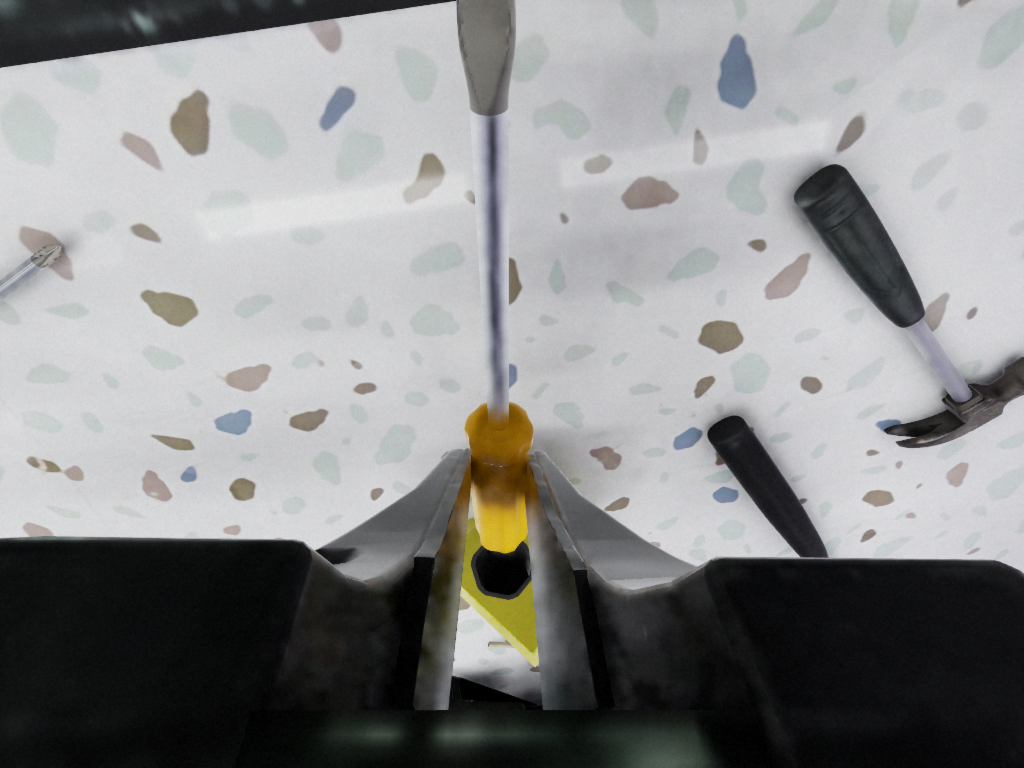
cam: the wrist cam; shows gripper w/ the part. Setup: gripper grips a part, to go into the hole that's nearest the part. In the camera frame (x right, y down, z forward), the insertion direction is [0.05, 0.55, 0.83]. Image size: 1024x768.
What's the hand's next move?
Swing the part's rear end 4 deg left and 3 deg to the near side, pivoting on its leading end. Move the part 2.8 mm left and 3.0 mm to the near side. Then slide it straight in.
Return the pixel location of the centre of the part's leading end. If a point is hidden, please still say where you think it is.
(501, 530)
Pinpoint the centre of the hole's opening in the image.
(502, 566)
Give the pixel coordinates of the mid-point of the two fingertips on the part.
(500, 438)
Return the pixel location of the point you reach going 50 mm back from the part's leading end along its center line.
(500, 458)
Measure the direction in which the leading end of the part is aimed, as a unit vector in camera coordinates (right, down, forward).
[-0.01, 0.61, 0.79]
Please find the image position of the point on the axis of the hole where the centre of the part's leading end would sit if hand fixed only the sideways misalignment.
(496, 540)
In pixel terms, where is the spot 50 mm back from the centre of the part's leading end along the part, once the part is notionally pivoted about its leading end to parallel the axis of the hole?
(488, 470)
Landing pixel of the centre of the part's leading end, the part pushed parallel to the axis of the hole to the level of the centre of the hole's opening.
(507, 556)
